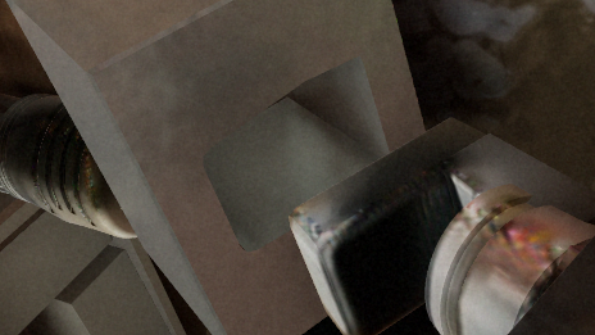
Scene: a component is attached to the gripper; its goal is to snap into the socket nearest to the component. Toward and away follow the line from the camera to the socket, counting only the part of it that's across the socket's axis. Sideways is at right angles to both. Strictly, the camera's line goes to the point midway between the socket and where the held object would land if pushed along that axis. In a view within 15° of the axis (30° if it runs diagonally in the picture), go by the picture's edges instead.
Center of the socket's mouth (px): x=303, y=157
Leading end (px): x=383, y=214
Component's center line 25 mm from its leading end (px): x=504, y=305
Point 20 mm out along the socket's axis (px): x=376, y=212
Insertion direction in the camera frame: [-0.56, -0.35, 0.75]
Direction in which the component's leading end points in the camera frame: [-0.50, -0.30, 0.81]
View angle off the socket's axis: 39°
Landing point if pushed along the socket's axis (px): x=290, y=145

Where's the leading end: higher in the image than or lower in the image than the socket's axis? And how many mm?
0 mm

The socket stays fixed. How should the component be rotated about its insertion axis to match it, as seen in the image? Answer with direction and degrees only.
counterclockwise 2 degrees

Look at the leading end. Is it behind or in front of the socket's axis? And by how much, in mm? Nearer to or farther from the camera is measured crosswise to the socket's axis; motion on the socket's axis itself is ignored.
In front, 3 mm

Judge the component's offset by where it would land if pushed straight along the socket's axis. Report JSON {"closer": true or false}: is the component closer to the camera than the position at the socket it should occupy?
{"closer": true}

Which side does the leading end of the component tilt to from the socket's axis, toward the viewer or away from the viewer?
Away

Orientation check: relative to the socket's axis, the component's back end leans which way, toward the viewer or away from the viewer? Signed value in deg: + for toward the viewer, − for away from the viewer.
6
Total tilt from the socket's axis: 6°
